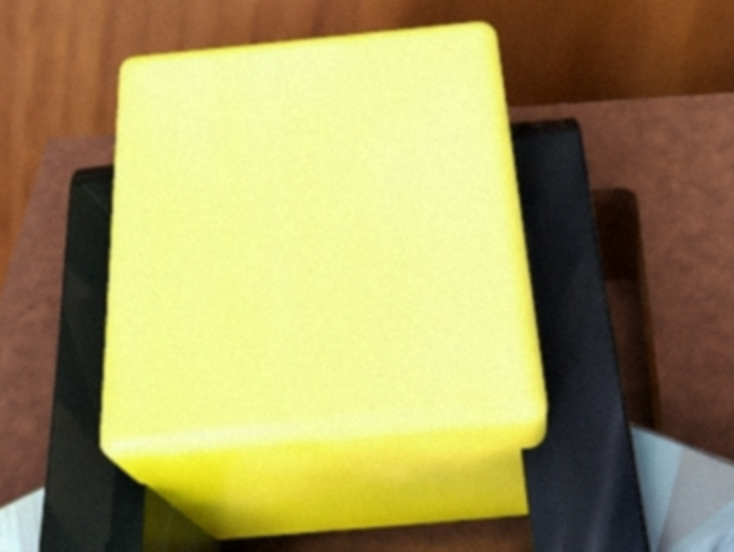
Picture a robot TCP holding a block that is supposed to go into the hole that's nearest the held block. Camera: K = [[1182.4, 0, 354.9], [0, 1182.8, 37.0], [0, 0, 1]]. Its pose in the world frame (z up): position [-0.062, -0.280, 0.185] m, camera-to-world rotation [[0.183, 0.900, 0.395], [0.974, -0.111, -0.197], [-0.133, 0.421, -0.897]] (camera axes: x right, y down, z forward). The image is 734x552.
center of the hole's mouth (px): (477, 340)
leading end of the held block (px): (361, 351)
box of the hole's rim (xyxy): [293, 186, 673, 518]
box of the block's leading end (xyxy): [198, 183, 547, 543]
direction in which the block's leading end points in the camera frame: [0.11, 0.54, 0.83]
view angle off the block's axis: 18.9°
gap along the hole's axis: 5.0 mm
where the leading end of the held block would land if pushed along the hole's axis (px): (371, 377)
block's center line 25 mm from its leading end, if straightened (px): (299, 186)
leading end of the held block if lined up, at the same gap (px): (470, 313)

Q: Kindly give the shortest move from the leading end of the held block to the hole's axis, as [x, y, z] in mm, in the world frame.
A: [-1.0, 9.8, -3.2]

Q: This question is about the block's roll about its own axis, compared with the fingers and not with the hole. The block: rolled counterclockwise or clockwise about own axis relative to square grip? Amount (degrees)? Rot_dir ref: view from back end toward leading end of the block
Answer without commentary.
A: counterclockwise, 0.5°

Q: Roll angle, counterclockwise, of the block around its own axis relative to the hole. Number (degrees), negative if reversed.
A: 5.3

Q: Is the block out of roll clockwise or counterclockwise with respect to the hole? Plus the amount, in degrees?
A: counterclockwise, 5.3°

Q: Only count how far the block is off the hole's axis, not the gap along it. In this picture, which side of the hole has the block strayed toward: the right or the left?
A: It has strayed toward the left.

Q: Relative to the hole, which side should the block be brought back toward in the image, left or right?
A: Right

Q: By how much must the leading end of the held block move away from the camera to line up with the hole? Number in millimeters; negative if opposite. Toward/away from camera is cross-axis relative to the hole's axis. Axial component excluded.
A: 0.4

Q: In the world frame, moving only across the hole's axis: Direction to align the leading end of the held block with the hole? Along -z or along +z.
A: -z

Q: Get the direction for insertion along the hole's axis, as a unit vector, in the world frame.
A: [0.92, -0.03, -0.38]

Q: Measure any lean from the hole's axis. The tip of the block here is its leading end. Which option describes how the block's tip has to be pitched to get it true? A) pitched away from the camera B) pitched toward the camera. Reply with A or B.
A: B

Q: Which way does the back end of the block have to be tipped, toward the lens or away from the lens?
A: Away from the lens

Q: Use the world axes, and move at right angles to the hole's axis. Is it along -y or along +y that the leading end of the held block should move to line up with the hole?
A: +y
